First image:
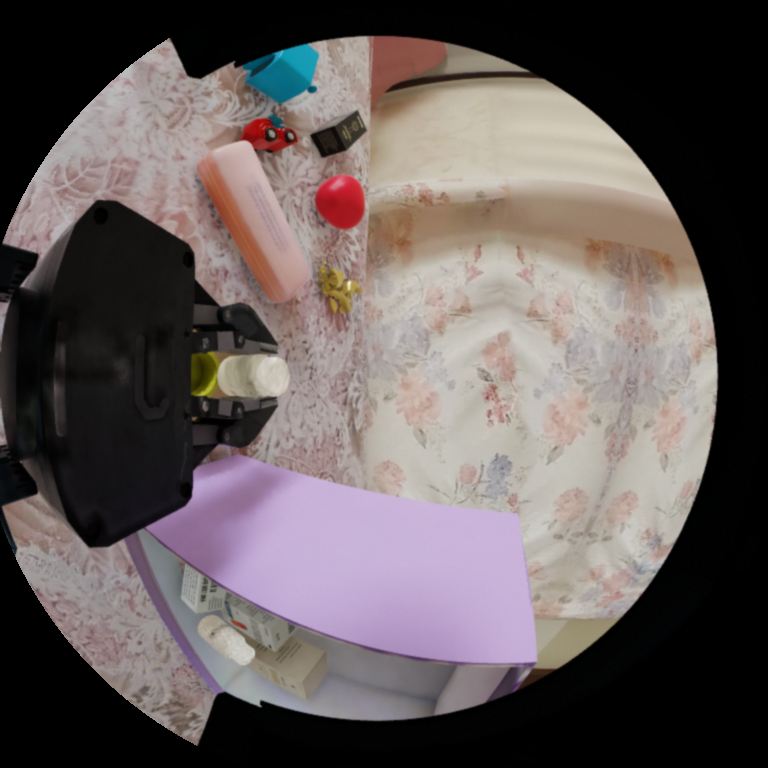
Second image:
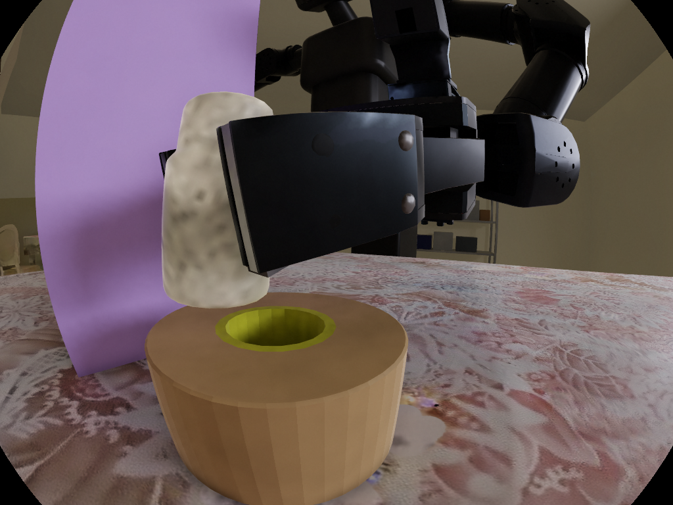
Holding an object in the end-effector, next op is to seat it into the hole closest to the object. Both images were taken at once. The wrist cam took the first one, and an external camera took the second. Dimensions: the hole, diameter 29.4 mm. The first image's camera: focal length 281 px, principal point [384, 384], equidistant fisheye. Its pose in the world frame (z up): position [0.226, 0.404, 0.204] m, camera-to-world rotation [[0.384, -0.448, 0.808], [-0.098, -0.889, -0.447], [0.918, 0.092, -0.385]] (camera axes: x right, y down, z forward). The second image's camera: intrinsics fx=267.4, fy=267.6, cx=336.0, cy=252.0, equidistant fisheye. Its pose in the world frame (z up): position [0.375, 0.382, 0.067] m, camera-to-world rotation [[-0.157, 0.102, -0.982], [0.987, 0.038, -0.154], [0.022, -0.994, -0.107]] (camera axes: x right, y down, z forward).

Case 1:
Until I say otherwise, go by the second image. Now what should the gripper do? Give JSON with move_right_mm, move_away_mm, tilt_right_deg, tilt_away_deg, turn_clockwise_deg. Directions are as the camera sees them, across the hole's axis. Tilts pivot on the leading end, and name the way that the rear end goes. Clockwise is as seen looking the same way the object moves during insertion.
{"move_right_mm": 15.3, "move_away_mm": 10.6, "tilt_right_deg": -3, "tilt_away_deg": 3, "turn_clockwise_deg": 0}
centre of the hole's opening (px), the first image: [198, 373]
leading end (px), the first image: [232, 376]
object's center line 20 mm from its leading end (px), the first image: [250, 376]
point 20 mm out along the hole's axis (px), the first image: [214, 376]
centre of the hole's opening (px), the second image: [275, 324]
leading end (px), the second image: [216, 291]
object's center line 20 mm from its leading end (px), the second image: [217, 207]
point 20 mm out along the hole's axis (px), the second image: [273, 256]
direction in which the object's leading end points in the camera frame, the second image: [-0.08, 0.99, 0.14]
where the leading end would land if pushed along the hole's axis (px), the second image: [221, 341]
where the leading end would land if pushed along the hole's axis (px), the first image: [221, 374]
